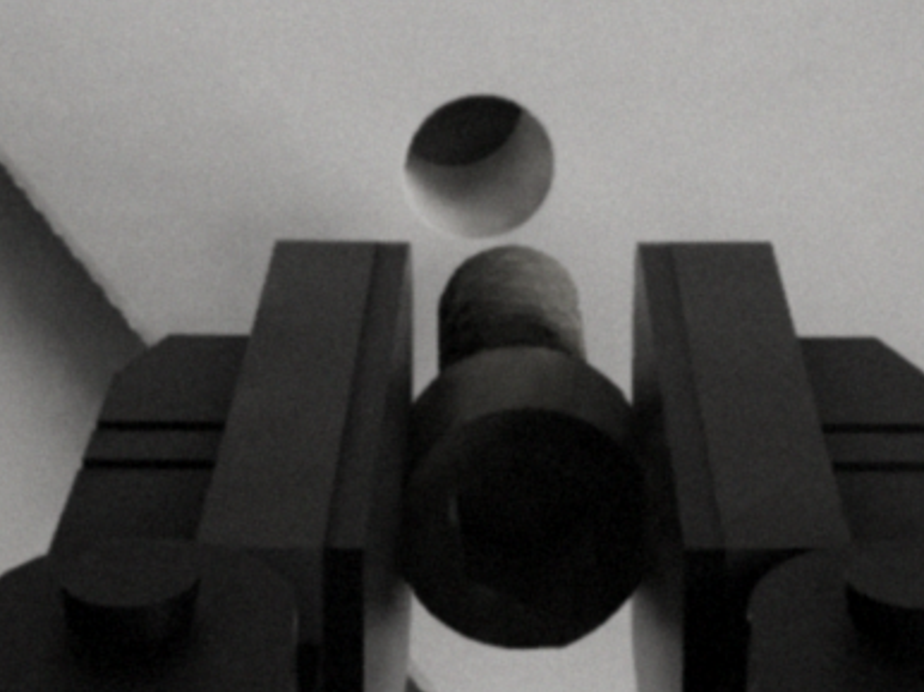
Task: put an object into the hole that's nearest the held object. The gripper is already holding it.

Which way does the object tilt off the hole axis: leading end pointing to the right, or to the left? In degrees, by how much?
right, 5°
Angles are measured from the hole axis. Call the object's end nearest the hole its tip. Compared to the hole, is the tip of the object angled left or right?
Right.
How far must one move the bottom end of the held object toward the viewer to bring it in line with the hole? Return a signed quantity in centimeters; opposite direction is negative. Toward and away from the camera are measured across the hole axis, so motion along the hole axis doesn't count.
0.4
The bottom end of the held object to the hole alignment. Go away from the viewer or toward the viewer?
toward
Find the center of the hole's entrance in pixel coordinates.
(478, 167)
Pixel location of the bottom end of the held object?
(509, 312)
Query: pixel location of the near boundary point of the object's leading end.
(486, 247)
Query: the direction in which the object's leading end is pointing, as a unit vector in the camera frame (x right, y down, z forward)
[-0.04, -0.18, 0.98]
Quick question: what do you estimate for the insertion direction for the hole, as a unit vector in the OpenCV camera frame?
[-0.14, -0.17, 0.98]
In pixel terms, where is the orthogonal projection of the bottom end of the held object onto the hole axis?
(503, 236)
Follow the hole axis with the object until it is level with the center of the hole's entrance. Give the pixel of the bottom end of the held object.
(484, 238)
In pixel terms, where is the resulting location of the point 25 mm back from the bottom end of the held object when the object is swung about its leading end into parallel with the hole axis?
(571, 496)
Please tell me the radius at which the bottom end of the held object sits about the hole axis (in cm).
0.5 cm
